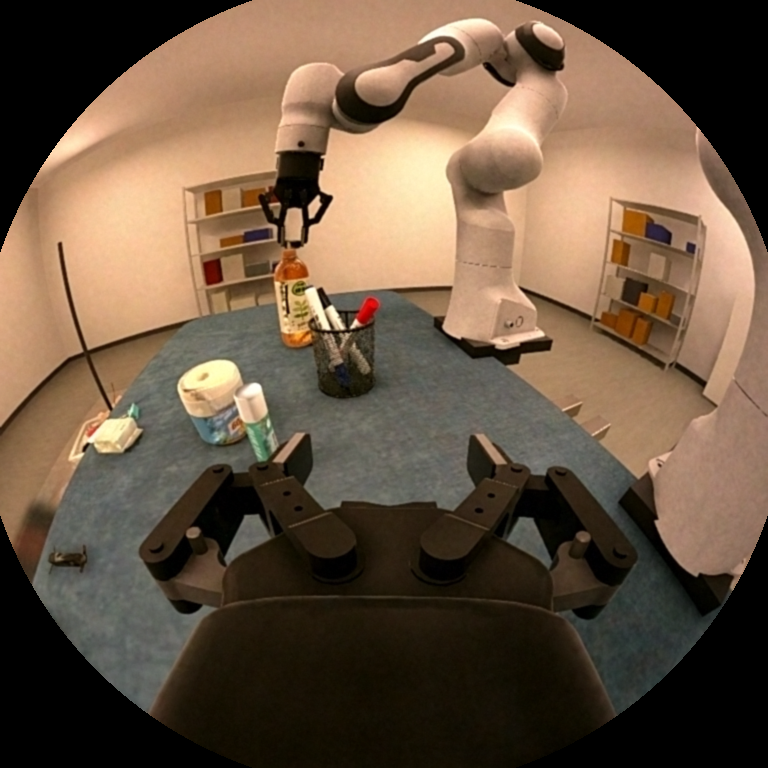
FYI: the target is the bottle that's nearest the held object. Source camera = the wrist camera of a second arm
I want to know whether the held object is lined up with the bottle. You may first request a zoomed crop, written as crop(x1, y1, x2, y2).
crop(240, 200, 340, 300)
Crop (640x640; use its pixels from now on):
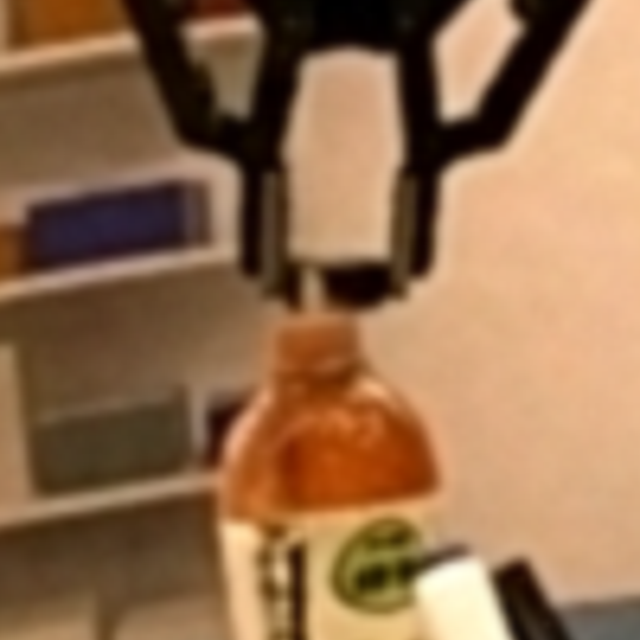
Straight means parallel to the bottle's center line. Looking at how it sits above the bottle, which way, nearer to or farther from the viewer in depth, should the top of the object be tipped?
Away from the viewer
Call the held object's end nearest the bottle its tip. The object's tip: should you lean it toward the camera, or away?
toward
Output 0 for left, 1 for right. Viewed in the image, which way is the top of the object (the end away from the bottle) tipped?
1
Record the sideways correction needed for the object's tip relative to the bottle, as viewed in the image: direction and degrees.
Right, 6°
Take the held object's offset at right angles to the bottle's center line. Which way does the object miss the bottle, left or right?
right
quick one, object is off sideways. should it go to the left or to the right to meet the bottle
to the left
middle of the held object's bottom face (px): (335, 307)
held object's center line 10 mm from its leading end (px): (336, 274)
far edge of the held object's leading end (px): (334, 300)
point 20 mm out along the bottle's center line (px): (310, 252)
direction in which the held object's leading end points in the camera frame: [-0.12, 0.80, 0.58]
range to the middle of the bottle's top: 53.5 cm
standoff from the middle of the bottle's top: 2.4 mm
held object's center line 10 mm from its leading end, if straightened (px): (332, 274)
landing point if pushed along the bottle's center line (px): (335, 315)
